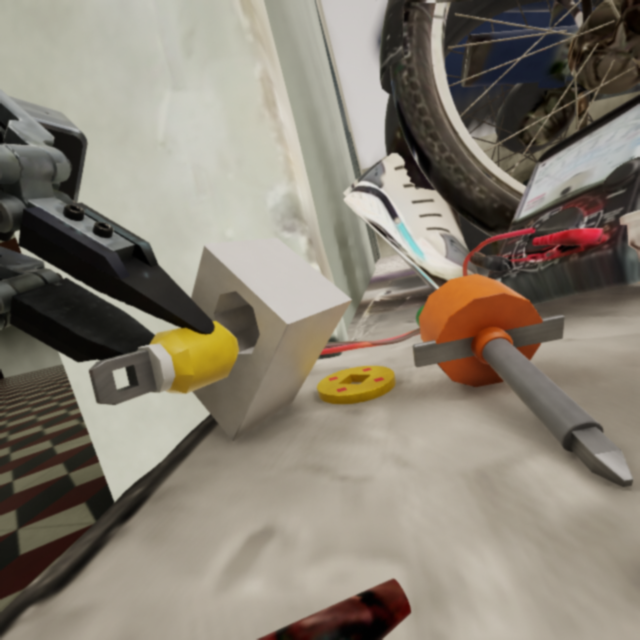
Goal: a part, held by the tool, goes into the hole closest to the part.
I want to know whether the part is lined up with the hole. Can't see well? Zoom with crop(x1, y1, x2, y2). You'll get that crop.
crop(0, 160, 330, 490)
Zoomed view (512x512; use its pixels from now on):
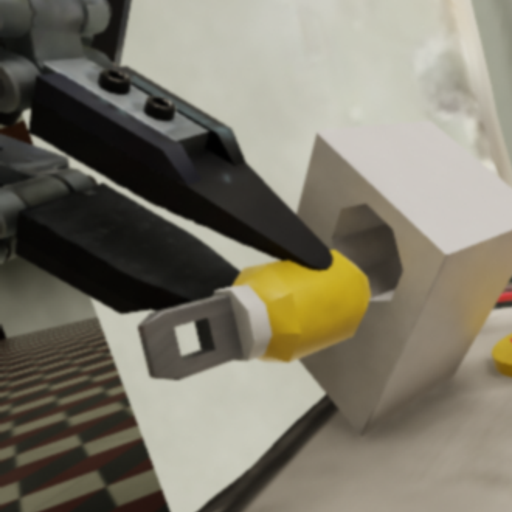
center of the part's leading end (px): (355, 287)
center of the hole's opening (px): (365, 253)
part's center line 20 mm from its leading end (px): (282, 309)
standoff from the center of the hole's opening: 9 mm
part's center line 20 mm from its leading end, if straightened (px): (279, 315)
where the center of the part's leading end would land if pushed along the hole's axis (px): (384, 275)
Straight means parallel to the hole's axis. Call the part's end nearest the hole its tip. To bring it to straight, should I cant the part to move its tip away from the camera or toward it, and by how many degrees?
Tip toward the camera, 6°
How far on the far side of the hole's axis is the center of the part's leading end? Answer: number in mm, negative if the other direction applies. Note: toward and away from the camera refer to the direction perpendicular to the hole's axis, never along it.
-4
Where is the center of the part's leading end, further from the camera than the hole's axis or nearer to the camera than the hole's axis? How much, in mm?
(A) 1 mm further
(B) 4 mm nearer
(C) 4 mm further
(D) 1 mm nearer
B
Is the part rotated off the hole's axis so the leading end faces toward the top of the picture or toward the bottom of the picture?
down
